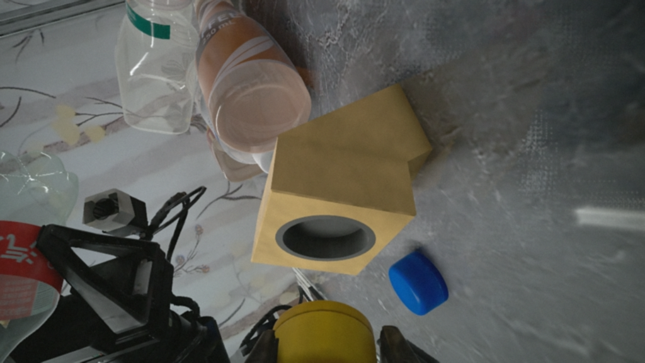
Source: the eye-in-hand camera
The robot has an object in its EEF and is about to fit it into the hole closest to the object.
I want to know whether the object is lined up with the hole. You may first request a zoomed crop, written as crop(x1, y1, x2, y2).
crop(180, 83, 460, 363)
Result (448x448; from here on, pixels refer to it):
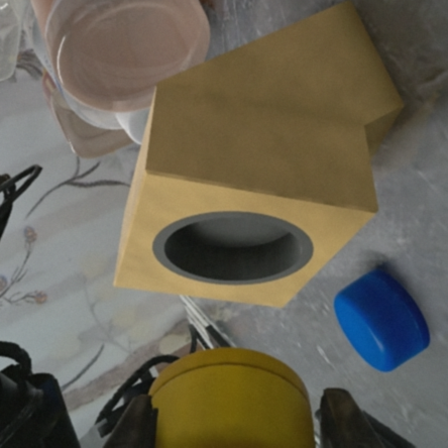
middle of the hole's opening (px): (232, 252)
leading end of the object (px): (228, 406)
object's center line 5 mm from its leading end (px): (228, 430)
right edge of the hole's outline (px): (301, 253)
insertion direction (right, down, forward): [0.02, -0.80, 0.60]
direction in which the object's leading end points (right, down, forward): [0.00, -0.43, 0.90]

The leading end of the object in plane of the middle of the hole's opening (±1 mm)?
no
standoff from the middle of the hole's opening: 36.7 mm
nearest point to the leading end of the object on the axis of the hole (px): (230, 417)
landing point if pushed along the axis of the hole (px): (231, 233)

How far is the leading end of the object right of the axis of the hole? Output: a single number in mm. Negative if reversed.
-0.4

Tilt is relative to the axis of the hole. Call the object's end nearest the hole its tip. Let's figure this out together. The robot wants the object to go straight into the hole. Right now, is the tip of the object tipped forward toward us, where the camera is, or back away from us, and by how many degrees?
Back away from us, 28 degrees.

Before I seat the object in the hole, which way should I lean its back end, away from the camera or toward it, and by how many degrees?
Away from the camera, by 28 degrees.

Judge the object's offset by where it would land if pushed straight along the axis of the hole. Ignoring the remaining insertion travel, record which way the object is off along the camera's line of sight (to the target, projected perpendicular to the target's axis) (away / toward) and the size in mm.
Toward, 9.7 mm

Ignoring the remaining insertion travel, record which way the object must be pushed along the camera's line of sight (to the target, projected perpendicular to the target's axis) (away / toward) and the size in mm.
Away, 9.7 mm
